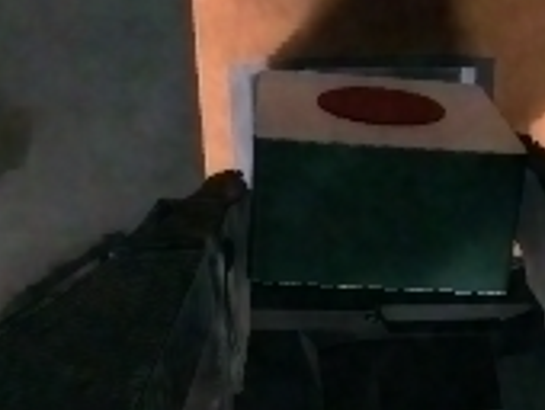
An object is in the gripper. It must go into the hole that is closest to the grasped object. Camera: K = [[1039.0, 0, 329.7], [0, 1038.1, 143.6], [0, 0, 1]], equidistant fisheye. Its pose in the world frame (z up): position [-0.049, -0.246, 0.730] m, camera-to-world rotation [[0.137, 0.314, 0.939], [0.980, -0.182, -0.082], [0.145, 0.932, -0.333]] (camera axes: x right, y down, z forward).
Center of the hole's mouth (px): [362, 129]
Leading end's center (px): [364, 136]
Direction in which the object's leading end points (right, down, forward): [-0.04, -0.31, 0.95]
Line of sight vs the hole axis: 27°
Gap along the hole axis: 2.6 mm
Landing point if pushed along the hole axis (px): [363, 129]
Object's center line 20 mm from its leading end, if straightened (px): [374, 198]

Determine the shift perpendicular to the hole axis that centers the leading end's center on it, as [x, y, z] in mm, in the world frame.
[0.0, -0.1, 0.0]

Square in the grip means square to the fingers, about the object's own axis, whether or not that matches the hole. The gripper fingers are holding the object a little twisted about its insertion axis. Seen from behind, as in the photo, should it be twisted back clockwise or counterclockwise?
Counterclockwise

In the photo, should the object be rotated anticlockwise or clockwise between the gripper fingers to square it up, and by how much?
It should be rotated 9° anticlockwise between the fingers.

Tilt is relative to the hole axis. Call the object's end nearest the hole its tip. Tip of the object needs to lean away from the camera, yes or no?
No

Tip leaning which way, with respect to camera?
Away from the camera.

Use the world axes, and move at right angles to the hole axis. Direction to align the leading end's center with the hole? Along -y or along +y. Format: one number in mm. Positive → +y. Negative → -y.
-0.1

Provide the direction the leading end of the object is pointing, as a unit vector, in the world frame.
[0.79, -0.06, -0.61]

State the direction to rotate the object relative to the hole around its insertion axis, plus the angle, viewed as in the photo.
counterclockwise, 6°
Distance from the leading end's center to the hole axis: 0.1 mm
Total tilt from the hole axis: 9°
